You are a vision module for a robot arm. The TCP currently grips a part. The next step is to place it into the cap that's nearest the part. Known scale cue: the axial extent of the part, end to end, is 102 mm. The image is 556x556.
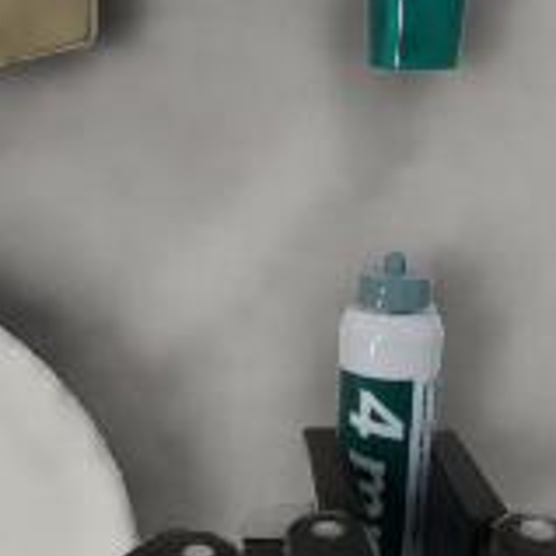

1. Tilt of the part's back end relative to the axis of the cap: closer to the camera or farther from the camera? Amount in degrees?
Closer, 1 degree
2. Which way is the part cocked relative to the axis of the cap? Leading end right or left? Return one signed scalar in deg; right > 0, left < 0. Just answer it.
0
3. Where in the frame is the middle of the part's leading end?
(395, 251)
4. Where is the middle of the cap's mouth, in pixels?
(412, 68)
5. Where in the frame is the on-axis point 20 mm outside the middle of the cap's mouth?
(404, 189)
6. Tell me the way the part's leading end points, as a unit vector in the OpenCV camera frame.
[0.01, -0.96, -0.27]
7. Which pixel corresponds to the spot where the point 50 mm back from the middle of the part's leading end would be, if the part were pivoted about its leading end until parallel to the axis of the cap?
(379, 517)
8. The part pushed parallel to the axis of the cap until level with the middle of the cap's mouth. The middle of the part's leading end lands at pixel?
(406, 68)
